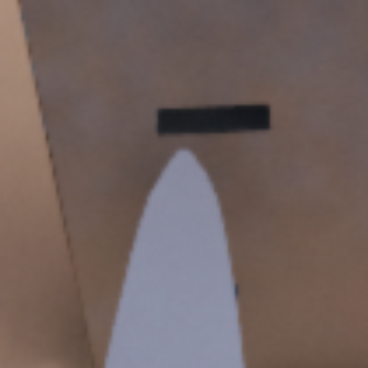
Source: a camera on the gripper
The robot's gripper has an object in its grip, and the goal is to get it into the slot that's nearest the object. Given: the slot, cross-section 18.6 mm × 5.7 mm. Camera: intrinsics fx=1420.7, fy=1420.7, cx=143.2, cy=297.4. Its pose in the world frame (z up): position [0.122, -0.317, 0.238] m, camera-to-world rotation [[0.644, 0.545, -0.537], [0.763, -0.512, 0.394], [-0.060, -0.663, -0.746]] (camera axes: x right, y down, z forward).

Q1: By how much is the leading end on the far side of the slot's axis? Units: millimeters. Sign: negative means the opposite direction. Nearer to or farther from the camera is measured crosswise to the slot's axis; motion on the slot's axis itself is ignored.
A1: -6
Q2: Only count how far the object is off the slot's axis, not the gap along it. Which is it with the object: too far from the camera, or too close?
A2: Too close to the camera, 6 mm.
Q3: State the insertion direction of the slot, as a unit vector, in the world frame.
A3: [-0.73, 0.68, 0.00]
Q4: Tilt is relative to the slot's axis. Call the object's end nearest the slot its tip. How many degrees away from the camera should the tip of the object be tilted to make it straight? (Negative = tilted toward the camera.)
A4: 3°
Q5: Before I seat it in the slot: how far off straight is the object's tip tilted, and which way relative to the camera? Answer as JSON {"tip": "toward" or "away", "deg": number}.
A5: {"tip": "toward", "deg": 3}
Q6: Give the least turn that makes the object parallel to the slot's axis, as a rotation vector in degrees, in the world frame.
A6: [-2, -2, 0]
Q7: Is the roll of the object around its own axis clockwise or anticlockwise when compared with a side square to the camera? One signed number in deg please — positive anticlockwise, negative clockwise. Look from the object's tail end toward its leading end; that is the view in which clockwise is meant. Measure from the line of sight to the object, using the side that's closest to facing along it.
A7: -5
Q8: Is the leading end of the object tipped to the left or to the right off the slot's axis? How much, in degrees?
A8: 0°
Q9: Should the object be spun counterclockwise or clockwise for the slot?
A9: Counterclockwise
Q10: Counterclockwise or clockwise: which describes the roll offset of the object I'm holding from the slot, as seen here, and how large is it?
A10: Clockwise, 11°.
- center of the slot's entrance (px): x=212, y=120
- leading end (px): x=184, y=150
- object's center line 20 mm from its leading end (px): x=180, y=251
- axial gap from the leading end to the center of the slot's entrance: 14 mm
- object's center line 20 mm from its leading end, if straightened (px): x=180, y=245
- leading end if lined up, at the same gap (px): x=211, y=178
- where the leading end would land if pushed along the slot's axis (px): x=186, y=92
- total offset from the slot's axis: 7 mm
